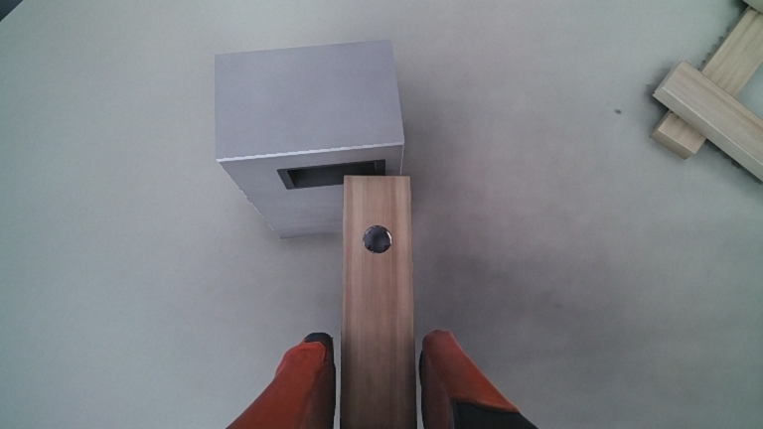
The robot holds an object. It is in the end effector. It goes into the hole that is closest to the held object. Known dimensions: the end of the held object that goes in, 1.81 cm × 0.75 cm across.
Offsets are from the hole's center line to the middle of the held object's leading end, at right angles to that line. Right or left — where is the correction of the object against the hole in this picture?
Left
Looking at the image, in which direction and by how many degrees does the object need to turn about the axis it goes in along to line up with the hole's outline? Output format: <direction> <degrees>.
counterclockwise 3
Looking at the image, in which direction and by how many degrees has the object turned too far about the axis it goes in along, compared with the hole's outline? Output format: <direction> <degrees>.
clockwise 3
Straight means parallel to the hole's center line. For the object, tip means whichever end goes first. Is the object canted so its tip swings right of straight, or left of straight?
Right
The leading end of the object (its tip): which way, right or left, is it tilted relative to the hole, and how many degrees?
Right, 5°
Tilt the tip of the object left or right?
Left
